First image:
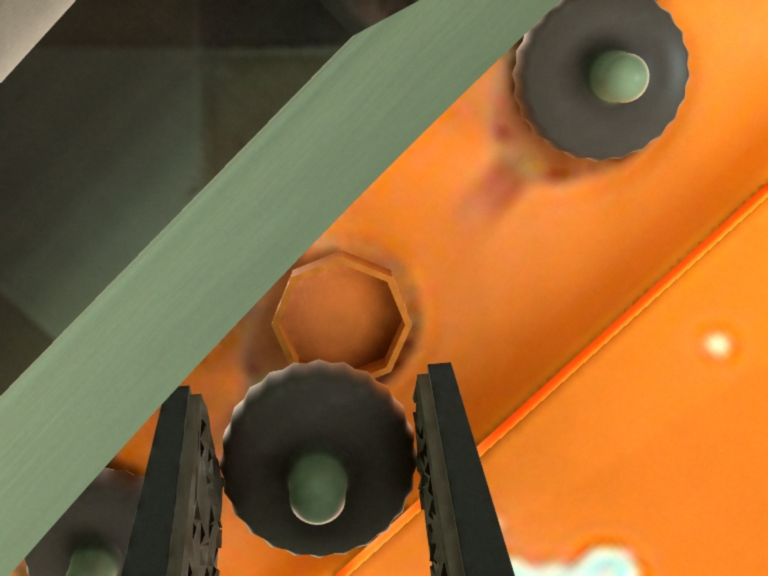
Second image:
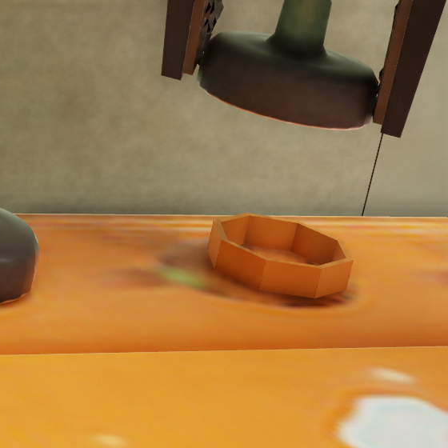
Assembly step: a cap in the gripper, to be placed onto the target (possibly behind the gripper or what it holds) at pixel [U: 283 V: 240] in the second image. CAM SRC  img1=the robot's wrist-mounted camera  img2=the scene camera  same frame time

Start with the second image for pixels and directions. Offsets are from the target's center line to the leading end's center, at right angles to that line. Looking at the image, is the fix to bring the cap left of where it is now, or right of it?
The fix is to bring it right.
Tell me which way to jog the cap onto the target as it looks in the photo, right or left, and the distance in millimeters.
Right, 6.5 millimeters
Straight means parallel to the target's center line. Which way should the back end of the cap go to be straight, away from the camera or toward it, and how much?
Toward the camera, 4 degrees.
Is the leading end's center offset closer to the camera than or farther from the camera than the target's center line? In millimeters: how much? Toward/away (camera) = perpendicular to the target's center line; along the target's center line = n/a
Closer, 13.6 mm
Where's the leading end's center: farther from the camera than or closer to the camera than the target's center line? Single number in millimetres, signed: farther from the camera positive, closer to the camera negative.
-13.6
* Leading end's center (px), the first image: (319, 450)
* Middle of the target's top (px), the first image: (342, 325)
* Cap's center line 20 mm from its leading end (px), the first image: (317, 493)
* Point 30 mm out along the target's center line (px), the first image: (342, 372)
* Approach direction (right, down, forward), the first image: [-0.04, -0.26, 0.97]
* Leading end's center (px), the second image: (282, 103)
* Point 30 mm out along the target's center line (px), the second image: (315, 104)
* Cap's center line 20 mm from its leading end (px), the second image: (306, 7)
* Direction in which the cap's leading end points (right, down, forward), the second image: [-0.21, 0.93, 0.30]
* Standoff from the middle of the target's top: 32.4 mm
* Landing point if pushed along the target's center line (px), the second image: (247, 253)
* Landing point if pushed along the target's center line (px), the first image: (322, 387)
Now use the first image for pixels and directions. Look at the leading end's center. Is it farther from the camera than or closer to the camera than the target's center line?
Farther
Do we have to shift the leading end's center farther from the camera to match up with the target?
No
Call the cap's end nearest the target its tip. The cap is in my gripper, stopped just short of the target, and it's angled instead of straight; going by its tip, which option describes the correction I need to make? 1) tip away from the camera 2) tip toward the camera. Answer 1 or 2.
2
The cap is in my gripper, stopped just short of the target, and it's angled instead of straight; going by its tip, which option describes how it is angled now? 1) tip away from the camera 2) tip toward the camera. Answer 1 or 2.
1
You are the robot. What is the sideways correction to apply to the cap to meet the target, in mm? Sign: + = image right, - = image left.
+3.8 mm
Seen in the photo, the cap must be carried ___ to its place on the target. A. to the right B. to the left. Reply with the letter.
A
